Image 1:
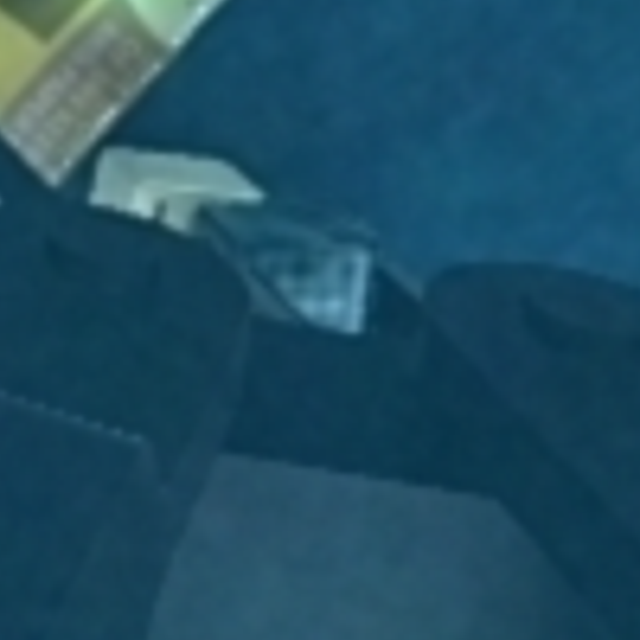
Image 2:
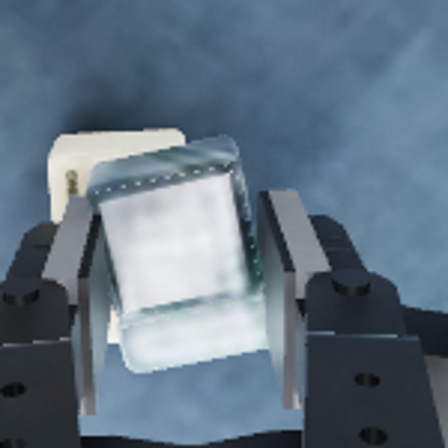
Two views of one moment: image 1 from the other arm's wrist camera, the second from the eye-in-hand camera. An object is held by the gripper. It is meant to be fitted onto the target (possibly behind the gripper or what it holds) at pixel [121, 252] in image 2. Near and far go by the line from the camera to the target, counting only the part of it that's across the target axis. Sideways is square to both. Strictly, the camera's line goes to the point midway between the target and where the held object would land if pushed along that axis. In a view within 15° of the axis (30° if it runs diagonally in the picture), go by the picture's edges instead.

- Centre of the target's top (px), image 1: (184, 287)
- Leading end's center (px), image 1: (256, 282)
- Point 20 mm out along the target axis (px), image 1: (245, 347)
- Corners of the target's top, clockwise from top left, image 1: (143, 184), (273, 199), (225, 387), (97, 373)
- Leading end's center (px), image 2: (181, 234)
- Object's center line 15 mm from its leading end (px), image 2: (182, 268)
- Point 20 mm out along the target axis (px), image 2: (117, 299)
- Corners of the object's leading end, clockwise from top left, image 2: (89, 161), (234, 131), (270, 304), (133, 332)
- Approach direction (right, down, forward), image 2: [-0.04, -0.27, 0.96]
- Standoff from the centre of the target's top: 2.7 mm
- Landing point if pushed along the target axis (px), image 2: (181, 229)
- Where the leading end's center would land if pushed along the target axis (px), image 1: (248, 274)
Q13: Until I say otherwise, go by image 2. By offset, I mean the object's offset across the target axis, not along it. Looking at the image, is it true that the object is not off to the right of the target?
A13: No
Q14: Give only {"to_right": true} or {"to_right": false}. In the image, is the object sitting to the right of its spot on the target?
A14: {"to_right": true}
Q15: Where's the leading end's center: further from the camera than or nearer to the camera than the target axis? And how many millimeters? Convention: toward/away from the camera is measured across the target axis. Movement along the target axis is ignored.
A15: Nearer, 4.8 mm
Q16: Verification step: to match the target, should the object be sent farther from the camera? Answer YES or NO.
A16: YES
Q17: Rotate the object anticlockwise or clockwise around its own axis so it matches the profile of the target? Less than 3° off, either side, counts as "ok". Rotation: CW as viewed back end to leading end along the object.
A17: Clockwise
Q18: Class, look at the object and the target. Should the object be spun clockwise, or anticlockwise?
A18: clockwise
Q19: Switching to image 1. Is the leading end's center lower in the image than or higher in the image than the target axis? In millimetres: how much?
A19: Higher, 10.1 mm
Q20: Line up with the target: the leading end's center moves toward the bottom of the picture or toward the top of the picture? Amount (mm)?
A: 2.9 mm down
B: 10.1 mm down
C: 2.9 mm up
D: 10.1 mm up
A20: B
